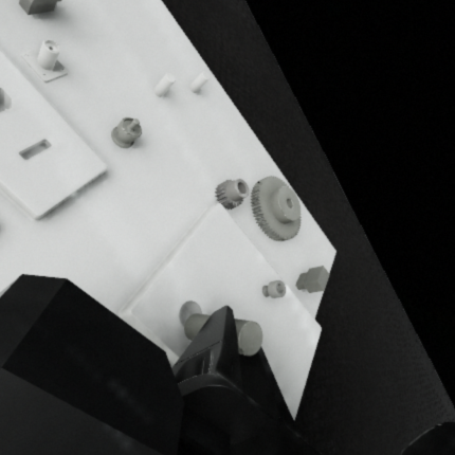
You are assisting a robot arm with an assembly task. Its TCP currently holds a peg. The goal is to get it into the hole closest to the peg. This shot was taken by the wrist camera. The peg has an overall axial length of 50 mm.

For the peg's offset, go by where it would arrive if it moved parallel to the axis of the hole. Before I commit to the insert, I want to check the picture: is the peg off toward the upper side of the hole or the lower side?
It's off toward the lower side in the picture.

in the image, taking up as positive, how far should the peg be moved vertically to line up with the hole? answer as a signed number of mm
+7.4 mm

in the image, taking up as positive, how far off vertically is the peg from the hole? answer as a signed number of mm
-7.4 mm

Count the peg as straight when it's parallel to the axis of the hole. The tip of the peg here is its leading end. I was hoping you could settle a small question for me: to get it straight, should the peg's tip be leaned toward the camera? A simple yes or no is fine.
Yes

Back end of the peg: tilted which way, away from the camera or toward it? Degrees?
Toward the camera, 3°

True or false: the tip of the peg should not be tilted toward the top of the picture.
True

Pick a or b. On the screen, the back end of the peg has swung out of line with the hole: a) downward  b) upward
a
